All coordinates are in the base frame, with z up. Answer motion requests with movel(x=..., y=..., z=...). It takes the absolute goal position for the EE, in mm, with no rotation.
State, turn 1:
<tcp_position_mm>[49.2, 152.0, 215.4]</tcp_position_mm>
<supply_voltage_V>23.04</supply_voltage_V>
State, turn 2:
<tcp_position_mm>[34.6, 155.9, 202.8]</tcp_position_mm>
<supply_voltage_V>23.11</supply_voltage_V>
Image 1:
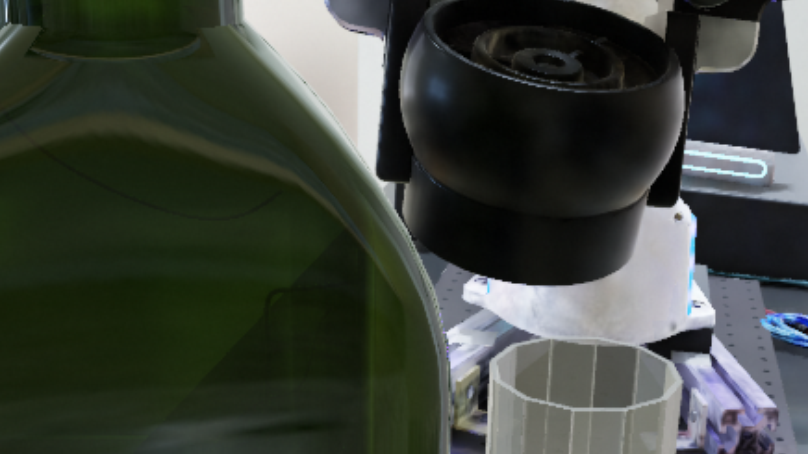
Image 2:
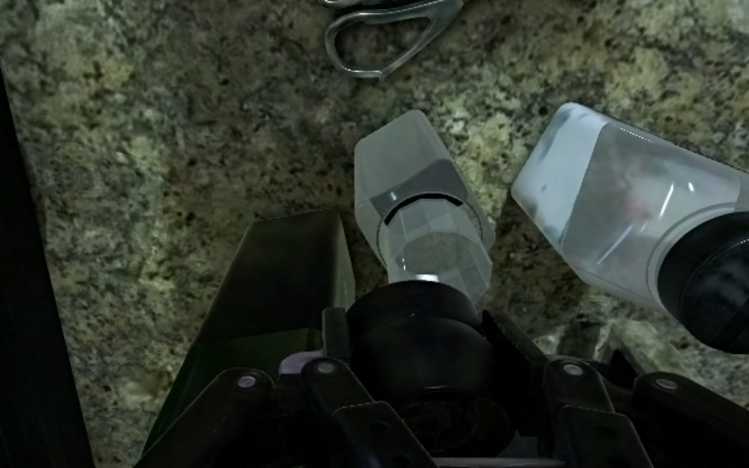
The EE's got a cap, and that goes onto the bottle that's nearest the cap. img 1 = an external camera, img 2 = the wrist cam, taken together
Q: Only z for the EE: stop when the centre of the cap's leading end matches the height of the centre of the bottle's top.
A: movel(x=34.6, y=155.9, z=169.6)

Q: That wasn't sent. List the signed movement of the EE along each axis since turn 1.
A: [-14.6, 3.9, -12.6]
